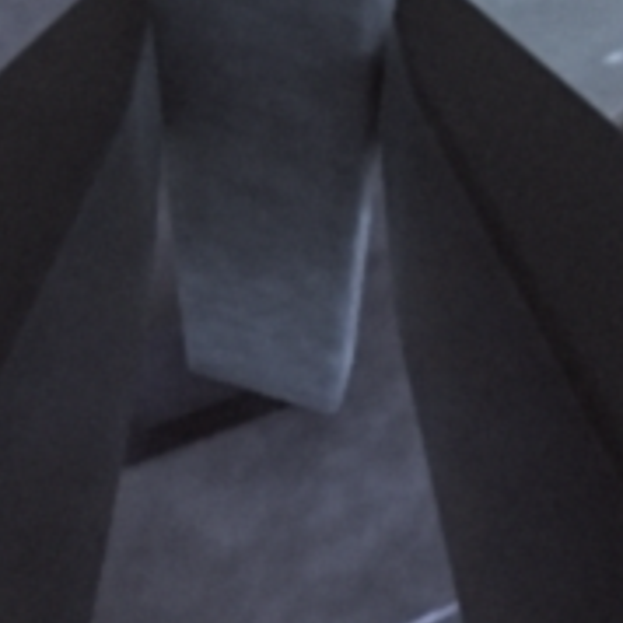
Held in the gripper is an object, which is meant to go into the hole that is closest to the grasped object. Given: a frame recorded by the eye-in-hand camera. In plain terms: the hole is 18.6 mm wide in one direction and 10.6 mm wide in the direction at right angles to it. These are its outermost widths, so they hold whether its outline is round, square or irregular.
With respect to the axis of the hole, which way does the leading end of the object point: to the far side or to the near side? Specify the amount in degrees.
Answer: far side, 1 deg

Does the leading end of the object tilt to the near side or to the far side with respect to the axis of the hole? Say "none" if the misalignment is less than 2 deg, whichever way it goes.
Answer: none

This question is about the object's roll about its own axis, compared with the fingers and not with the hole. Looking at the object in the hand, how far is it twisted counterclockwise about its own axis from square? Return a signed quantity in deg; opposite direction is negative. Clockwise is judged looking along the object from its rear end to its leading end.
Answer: -18

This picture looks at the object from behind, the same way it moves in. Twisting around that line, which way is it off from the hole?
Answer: Clockwise.

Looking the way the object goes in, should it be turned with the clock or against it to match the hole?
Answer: Against it

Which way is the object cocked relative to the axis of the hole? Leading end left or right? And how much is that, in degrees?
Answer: left, 1 deg

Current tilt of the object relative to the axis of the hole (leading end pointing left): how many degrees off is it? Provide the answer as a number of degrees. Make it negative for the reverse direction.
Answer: +1
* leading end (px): (270, 362)
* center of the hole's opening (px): (201, 374)
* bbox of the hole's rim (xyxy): [87, 284, 318, 473]
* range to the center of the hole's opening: 12.4 cm
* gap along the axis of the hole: 0.2 cm
